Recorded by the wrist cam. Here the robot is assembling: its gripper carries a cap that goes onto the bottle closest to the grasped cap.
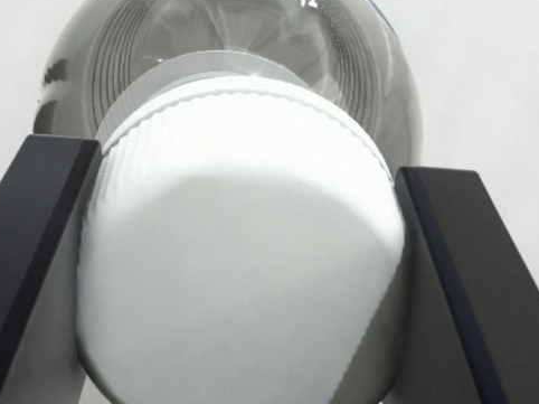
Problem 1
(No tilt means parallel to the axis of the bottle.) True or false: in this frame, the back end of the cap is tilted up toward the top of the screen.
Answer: False

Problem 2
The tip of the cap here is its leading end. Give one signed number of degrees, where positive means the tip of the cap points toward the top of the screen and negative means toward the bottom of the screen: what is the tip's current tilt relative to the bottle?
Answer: 15.4

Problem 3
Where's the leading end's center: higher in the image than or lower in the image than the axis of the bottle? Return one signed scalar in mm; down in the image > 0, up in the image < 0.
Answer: -0.6

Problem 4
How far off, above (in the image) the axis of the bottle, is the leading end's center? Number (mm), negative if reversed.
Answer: +0.6

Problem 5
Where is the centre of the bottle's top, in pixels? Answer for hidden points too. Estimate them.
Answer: x=218, y=183

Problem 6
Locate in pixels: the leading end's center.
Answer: x=239, y=222

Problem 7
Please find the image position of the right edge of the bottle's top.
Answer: x=353, y=185

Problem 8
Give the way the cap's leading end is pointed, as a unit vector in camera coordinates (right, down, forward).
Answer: [0.06, -0.28, 0.96]

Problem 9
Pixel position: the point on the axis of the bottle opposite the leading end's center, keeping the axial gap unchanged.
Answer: x=213, y=227

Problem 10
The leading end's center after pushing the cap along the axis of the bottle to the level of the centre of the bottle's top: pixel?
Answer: x=239, y=179
